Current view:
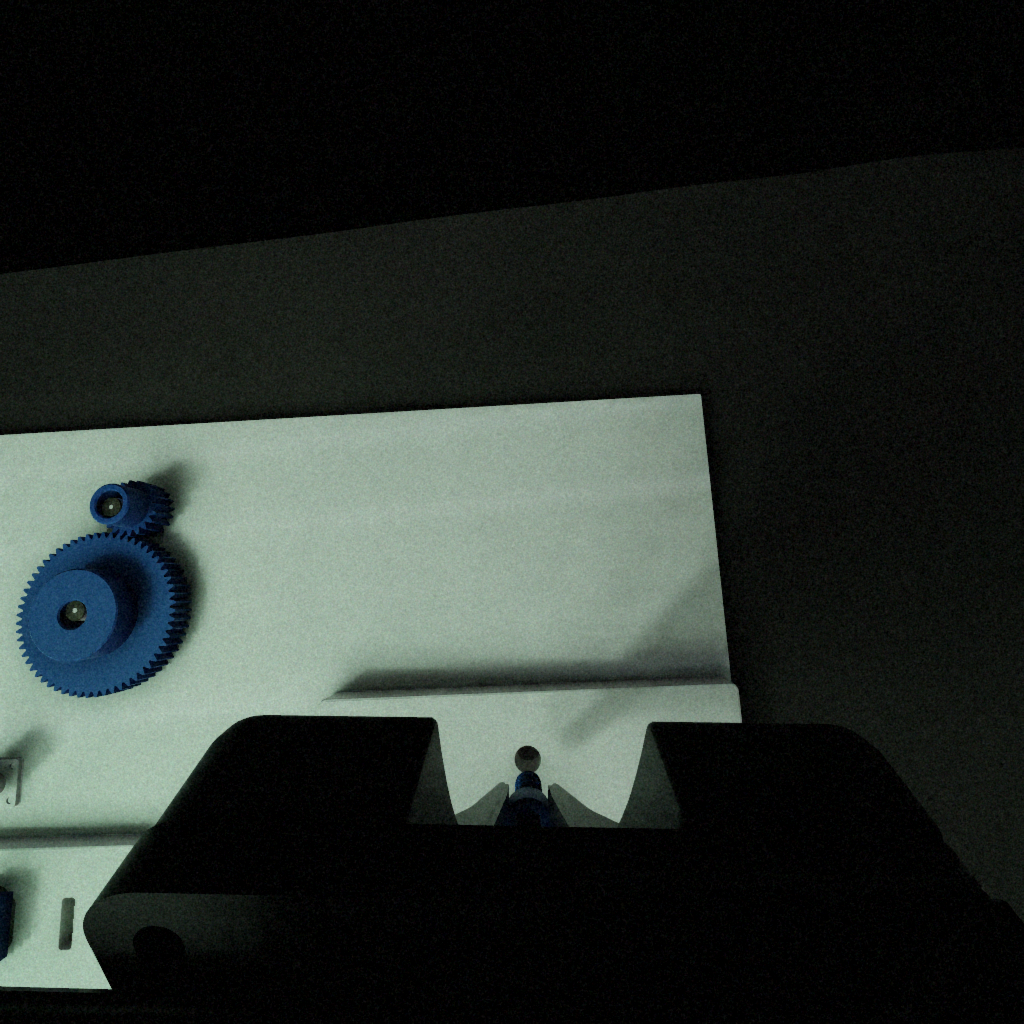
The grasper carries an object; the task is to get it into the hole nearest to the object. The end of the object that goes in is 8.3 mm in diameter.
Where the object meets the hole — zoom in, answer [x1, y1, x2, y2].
[470, 730, 590, 850]
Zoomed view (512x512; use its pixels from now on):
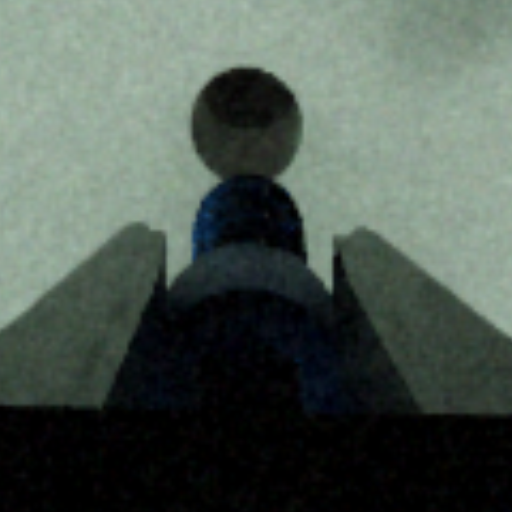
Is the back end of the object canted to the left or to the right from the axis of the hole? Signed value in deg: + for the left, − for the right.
0
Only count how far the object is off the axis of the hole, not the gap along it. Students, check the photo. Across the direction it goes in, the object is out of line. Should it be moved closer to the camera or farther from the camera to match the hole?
Closer
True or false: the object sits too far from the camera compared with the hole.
True
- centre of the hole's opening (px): (246, 125)
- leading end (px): (248, 230)
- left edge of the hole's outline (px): (191, 122)
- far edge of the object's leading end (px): (246, 290)
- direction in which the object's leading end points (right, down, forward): [0.04, 0.15, 0.99]
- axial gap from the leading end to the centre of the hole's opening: 18 mm
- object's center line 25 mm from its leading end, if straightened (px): (243, 372)
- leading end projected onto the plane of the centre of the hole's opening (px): (250, 153)
